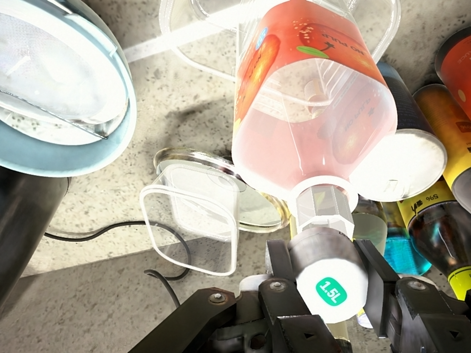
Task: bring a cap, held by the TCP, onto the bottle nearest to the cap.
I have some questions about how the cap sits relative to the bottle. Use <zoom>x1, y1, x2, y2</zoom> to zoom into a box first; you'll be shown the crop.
<zoom>220, 180, 370, 330</zoom>
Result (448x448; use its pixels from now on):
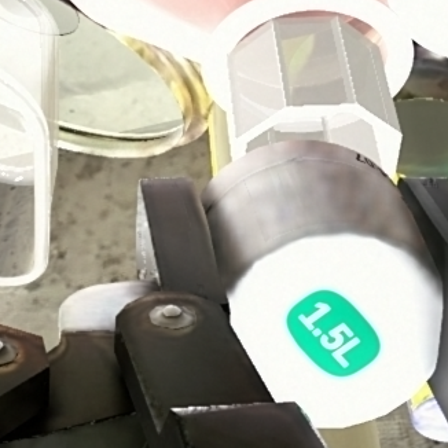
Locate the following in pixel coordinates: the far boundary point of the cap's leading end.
(319, 331)
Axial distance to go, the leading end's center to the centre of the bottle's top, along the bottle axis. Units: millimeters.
13.6 mm
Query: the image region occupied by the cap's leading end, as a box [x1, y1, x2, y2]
[186, 138, 409, 332]
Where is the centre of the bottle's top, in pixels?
(315, 159)
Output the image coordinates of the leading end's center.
(297, 238)
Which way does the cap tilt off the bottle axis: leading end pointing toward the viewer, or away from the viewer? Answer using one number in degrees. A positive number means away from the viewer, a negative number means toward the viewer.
+23
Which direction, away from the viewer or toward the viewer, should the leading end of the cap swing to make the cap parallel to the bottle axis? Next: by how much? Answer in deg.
Toward, 23 deg
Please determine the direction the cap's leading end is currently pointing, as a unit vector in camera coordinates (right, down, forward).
[0.00, -0.32, 0.95]
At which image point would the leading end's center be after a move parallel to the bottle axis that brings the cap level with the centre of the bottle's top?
(285, 162)
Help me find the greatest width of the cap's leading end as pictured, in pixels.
225 px
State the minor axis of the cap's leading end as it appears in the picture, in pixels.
192 px
